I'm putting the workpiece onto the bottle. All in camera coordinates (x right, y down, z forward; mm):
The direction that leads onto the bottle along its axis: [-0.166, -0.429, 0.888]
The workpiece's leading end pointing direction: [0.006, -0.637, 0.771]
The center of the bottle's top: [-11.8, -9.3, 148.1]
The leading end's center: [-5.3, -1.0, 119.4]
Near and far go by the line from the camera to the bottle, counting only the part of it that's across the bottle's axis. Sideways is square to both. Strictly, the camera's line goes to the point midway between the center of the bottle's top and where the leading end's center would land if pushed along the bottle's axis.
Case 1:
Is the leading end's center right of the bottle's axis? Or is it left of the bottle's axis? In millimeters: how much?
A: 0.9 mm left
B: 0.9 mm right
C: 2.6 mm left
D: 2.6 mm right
D
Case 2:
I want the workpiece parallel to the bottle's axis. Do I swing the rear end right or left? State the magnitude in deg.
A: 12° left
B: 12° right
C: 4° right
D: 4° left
B
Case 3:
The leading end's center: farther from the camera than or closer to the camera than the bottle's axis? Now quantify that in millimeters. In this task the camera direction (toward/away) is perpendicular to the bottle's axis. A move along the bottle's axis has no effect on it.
Closer, 4.6 mm
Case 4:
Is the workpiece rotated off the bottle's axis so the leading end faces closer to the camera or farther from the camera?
Closer
